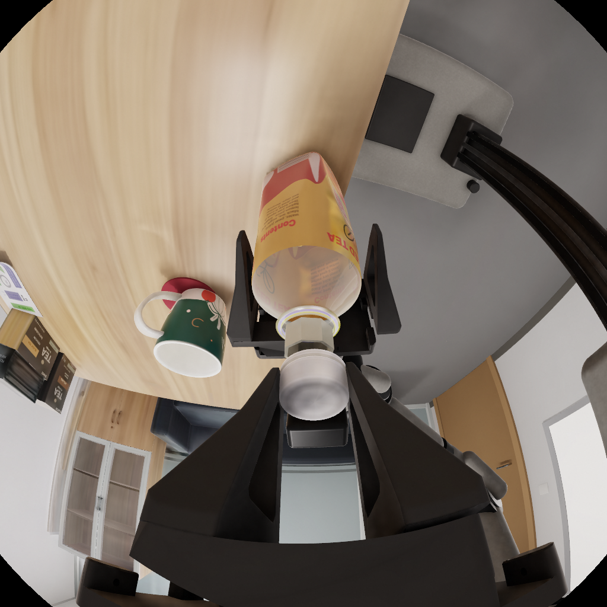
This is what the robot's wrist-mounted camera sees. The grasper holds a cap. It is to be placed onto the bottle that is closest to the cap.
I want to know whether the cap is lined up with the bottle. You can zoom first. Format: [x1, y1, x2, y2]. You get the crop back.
[250, 300, 380, 430]
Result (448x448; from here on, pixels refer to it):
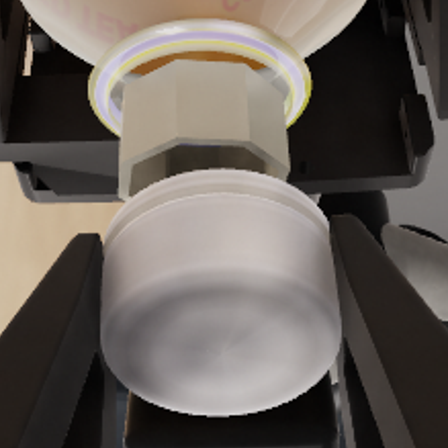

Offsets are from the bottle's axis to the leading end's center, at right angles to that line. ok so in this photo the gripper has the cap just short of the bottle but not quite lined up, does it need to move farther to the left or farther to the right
farther to the left

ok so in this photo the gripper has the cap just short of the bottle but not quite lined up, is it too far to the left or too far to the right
too far to the right

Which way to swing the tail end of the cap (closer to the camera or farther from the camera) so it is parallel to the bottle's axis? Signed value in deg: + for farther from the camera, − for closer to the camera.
18.4

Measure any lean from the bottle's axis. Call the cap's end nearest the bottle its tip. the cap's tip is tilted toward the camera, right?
no

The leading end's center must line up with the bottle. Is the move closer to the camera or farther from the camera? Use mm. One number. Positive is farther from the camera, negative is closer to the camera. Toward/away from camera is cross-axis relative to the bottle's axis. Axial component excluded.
-0.1

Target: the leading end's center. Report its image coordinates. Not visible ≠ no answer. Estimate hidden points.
(218, 256)

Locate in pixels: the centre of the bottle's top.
(202, 184)

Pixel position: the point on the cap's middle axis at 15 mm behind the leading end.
(221, 346)

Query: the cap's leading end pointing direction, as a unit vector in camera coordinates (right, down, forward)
[0.00, -0.51, 0.86]

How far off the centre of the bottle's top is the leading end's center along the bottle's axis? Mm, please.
10.9 mm

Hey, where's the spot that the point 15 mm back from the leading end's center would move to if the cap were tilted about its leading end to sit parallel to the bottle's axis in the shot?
(222, 365)

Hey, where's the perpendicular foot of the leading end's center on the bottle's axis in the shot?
(204, 256)

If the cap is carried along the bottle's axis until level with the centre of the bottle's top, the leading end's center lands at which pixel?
(215, 184)

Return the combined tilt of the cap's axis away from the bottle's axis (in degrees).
18.4°
